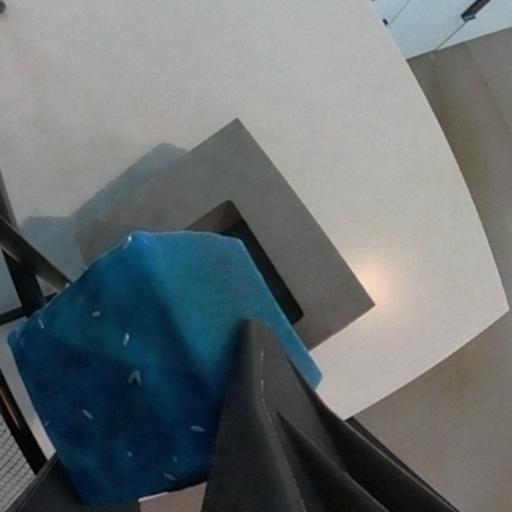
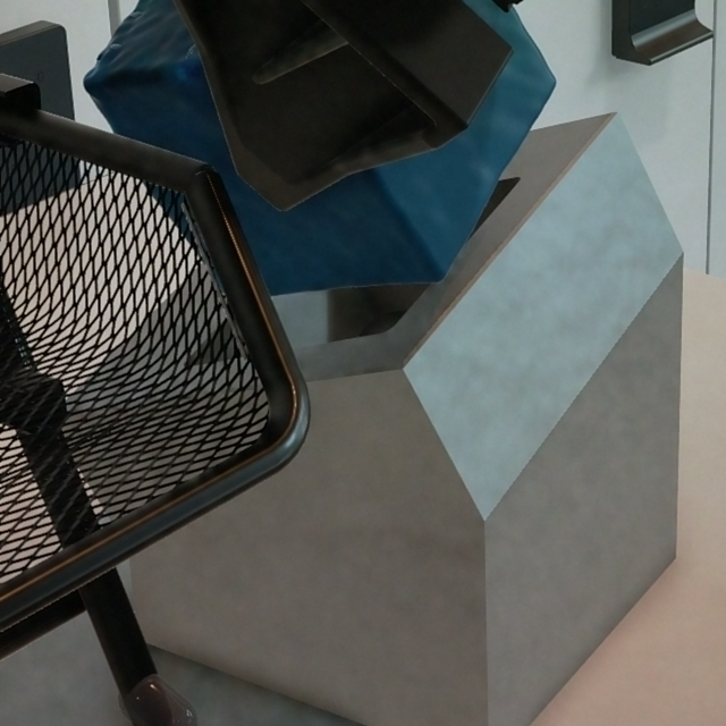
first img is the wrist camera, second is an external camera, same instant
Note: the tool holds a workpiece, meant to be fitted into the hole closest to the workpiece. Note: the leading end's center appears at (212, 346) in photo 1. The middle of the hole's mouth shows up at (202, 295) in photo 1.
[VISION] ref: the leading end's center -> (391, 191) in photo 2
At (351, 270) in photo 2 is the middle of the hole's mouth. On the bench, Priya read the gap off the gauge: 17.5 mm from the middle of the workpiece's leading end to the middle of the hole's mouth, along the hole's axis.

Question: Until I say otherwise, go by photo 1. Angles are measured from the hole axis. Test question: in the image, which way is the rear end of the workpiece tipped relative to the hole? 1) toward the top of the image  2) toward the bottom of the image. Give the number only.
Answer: 2
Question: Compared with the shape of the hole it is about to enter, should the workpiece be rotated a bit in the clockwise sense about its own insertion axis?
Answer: No
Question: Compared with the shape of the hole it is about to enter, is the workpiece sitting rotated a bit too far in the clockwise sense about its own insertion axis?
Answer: Yes
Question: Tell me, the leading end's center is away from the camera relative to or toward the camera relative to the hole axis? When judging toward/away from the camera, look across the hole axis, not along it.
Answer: Toward
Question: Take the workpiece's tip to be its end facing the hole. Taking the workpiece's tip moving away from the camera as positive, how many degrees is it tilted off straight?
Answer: -7°
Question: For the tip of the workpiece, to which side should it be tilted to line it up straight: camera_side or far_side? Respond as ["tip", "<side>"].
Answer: ["tip", "far_side"]
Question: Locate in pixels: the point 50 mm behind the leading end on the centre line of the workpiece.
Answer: (124, 383)
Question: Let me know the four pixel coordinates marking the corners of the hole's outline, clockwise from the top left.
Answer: (115, 275), (229, 197), (307, 315), (175, 394)
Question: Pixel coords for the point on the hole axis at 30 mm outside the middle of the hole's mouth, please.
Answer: (174, 286)
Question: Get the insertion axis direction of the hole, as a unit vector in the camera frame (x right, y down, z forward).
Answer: [0.32, 0.34, 0.88]
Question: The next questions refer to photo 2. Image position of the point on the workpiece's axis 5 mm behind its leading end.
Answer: (379, 174)
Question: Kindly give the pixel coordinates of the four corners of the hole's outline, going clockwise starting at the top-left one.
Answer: (322, 214), (526, 173), (386, 336), (176, 368)
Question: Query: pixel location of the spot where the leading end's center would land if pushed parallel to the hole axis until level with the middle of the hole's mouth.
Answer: (427, 261)
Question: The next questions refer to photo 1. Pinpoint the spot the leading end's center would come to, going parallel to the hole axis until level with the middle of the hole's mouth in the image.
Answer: (226, 345)
